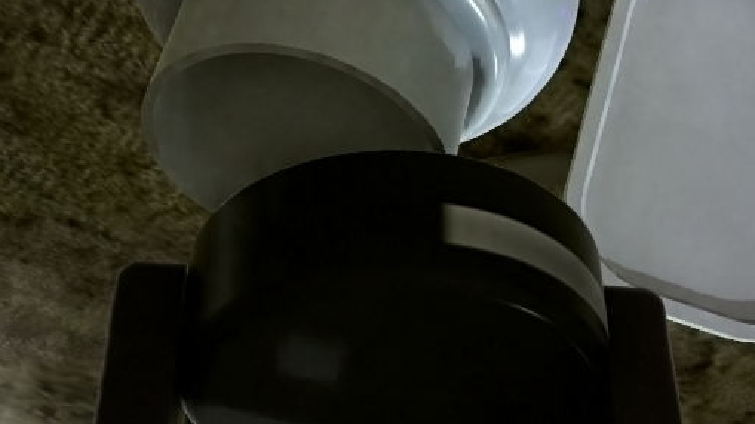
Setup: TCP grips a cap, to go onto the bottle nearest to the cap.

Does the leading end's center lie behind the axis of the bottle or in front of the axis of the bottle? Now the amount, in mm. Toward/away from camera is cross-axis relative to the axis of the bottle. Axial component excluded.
behind, 3 mm
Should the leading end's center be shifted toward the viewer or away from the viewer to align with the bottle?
toward
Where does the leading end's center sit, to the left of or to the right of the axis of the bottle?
right
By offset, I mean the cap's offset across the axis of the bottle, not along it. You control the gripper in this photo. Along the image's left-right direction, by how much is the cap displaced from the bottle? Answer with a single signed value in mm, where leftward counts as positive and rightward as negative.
-13 mm
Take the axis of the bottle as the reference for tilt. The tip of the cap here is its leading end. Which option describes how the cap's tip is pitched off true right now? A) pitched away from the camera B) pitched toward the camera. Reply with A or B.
A
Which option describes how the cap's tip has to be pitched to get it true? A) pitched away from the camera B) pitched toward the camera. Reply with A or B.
B
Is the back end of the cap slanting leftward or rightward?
It slants rightward.
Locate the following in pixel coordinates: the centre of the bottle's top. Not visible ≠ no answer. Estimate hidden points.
(294, 154)
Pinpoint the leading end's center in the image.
(394, 276)
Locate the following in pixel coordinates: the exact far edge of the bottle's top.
(275, 240)
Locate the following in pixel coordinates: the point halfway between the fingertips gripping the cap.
(388, 331)
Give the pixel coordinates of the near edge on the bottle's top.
(316, 51)
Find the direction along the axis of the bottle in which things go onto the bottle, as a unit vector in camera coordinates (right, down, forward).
[0.20, -0.77, 0.61]
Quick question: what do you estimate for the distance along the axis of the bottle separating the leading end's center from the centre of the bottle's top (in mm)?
9 mm
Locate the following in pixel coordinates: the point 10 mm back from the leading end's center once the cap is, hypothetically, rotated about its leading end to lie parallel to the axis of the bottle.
(373, 363)
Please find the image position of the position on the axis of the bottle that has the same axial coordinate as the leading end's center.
(272, 223)
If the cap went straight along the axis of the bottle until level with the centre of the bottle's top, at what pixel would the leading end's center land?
(411, 206)
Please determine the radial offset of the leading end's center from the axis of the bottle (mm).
13 mm
